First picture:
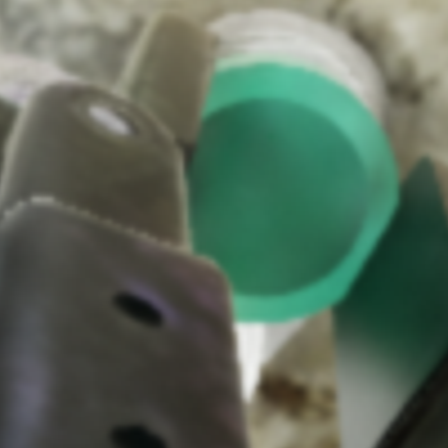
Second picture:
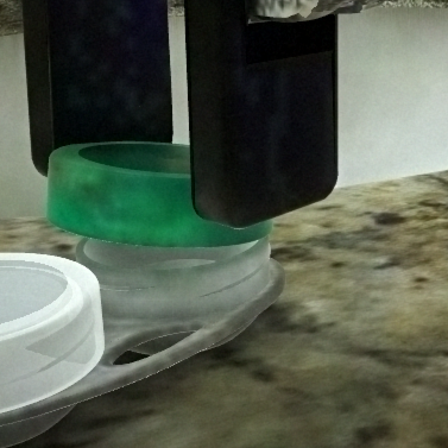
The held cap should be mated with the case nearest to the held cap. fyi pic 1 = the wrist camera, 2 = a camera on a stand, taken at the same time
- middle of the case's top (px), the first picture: [268, 150]
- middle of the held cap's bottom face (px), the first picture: [261, 178]
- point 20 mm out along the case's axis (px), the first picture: [258, 220]
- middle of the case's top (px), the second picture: [173, 238]
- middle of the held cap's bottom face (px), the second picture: [161, 221]
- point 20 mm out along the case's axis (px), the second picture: [162, 101]
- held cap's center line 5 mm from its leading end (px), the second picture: [164, 186]
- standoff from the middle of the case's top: 0.33 cm
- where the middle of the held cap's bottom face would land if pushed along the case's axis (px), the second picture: [163, 244]
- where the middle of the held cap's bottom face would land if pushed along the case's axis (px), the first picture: [263, 167]
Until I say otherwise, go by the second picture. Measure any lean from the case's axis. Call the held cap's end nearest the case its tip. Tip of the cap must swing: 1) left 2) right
2
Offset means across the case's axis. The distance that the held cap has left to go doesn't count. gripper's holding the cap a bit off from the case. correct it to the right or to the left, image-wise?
to the right
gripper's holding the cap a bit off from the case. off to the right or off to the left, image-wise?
to the left
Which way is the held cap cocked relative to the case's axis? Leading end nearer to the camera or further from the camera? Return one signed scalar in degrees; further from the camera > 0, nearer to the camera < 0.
-5
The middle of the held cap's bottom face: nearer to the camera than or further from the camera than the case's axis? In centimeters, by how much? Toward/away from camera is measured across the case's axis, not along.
nearer, 0.20 cm
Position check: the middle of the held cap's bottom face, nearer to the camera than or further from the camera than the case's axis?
nearer
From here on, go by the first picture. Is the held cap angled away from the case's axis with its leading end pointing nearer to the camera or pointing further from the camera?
further
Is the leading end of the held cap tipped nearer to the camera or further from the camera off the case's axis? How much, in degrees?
further, 9°
